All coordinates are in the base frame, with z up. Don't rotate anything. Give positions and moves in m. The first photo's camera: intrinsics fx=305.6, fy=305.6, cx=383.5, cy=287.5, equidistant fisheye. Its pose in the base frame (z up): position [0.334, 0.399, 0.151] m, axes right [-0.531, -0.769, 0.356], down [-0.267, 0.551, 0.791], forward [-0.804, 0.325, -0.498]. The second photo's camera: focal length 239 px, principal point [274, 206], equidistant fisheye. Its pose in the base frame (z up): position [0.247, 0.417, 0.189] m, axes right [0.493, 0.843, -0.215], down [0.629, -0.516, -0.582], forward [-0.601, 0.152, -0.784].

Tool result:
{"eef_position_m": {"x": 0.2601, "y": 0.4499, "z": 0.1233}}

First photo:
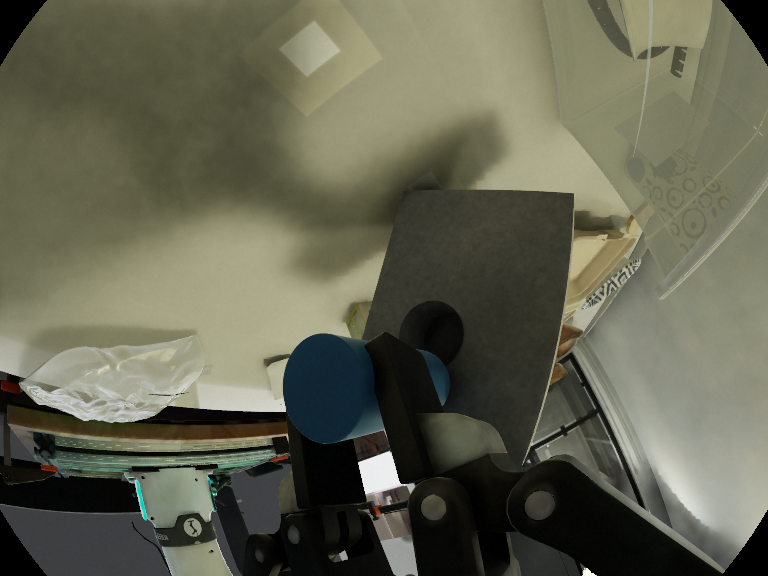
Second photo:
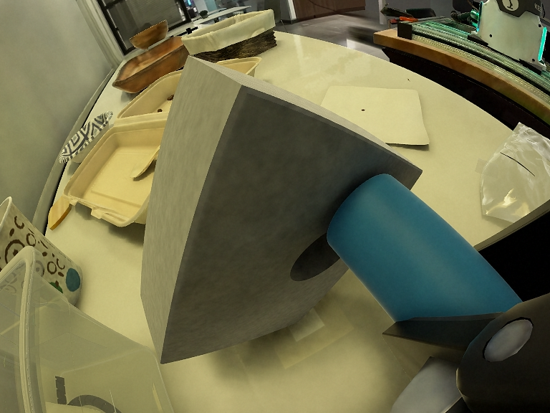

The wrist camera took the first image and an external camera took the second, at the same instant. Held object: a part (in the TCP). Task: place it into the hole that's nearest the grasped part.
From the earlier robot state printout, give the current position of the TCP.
{"x": 0.2601, "y": 0.4499, "z": 0.1233}
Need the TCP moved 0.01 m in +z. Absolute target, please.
{"x": 0.2601, "y": 0.4499, "z": 0.1333}
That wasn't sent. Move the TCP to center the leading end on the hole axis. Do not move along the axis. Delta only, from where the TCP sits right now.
{"x": 0.0000, "y": -0.0134, "z": -0.0165}
